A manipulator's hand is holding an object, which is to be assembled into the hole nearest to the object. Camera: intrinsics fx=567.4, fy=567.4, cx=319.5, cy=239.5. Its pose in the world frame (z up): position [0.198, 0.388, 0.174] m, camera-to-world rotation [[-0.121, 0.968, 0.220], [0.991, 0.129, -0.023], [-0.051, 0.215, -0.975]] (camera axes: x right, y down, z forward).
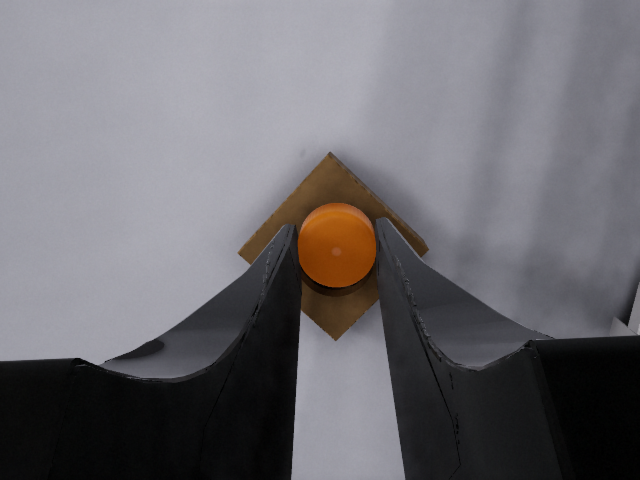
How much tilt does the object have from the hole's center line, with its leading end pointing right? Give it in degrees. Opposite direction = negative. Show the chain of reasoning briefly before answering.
Leading end at [337, 239]
10 mm back along its center line: [336, 250]
If it were straight, that would be at [336, 247]
The difference has a component of 0.1 px right
At about 3.84 px/mm, that's 0.1 / 3.84 = 0.0 mm
Its rear end leans asin(0.0 / 10) = 0° that way
Answer: 0
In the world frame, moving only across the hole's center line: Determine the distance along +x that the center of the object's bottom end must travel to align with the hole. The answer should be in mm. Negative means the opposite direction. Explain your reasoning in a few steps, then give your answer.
Move right ≈ -0.7 mm, along [-0.12, 0.99, 0.00]
Move down in the image ≈ 6.6 mm, along [0.99, 0.12, 0.00]
x: -0.7 × -0.12 + 6.6 × 0.99 = 6.6 mm
Answer: 6.6
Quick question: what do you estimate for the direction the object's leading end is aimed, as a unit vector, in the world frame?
[-0.07, -0.01, -1.00]
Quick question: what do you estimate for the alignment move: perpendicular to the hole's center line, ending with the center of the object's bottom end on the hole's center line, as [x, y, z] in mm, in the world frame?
[6.7, 0.1, 0.0]
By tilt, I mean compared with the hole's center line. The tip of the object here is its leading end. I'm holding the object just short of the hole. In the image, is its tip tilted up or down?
Up
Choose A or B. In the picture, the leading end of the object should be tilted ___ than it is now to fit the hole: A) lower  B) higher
A
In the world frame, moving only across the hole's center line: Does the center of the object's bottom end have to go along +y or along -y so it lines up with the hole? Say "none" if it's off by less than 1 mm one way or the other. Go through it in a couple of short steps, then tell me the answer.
Move right ≈ -0.7 mm, along [-0.12, 0.99, 0.00]
Move down in the image ≈ 6.6 mm, along [0.99, 0.12, 0.00]
y: -0.7 × 0.99 + 6.6 × 0.12 = 0.1 mm
Answer: none
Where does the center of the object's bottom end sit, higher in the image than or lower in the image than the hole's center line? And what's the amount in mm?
Higher, 6.6 mm
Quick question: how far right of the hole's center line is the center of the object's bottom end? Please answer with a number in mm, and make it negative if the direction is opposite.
0.7
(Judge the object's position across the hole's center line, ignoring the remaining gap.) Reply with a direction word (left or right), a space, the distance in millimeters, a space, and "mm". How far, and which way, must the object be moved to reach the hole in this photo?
left 0.7 mm
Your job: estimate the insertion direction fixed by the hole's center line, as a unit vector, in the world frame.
[0.00, 0.00, -1.00]
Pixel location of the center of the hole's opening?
[334, 258]
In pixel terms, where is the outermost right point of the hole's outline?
[374, 259]
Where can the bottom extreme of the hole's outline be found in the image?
[334, 296]
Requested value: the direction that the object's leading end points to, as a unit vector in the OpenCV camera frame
[0.05, -0.28, 0.96]
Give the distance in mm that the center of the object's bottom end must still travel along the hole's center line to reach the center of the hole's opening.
Can't tell exactly when looking along the axis: roughly 0 to 15 mm. A side view would help.
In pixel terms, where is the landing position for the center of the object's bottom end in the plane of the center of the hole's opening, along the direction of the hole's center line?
[337, 236]
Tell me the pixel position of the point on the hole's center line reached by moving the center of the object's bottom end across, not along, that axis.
[334, 262]
